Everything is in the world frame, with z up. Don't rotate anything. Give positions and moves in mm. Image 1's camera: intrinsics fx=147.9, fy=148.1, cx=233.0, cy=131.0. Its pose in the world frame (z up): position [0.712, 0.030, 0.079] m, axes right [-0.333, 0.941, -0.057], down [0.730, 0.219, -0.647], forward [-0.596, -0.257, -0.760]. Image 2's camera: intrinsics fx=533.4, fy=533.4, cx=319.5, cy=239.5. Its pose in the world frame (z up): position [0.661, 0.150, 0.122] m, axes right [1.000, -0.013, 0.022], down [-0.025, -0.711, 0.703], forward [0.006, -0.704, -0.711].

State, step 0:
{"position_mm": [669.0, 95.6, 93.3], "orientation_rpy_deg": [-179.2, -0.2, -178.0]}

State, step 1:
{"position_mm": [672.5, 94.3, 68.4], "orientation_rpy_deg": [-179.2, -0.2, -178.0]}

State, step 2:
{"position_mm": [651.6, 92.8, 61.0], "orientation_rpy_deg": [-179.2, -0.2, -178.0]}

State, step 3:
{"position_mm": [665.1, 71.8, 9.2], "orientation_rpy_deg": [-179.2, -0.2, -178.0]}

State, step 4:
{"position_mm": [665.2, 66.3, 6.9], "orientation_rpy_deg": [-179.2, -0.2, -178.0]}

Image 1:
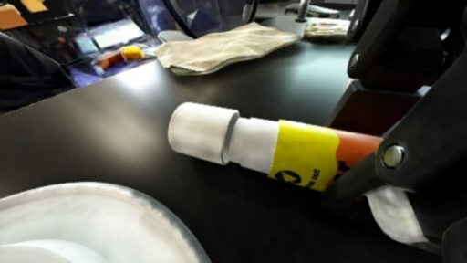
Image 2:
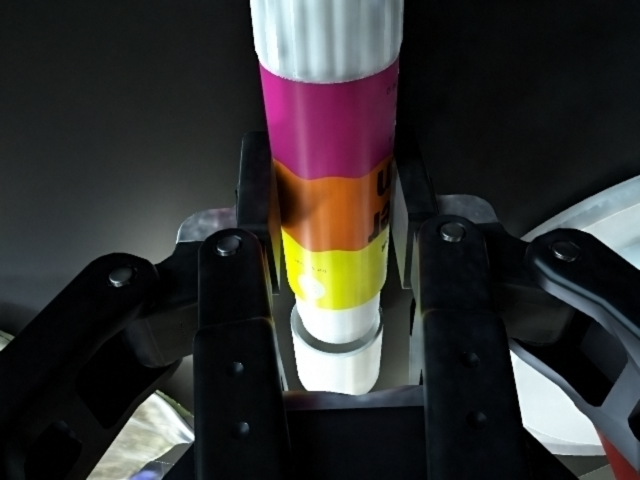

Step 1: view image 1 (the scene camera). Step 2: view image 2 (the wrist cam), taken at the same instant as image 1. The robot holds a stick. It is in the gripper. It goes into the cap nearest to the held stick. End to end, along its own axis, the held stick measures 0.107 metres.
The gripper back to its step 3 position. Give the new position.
[665.1, 71.8, 9.2]
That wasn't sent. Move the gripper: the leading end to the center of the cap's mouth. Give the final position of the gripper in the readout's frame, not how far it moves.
[664.8, 64.3, 6.7]
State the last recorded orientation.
[-179.2, -0.2, -178.0]
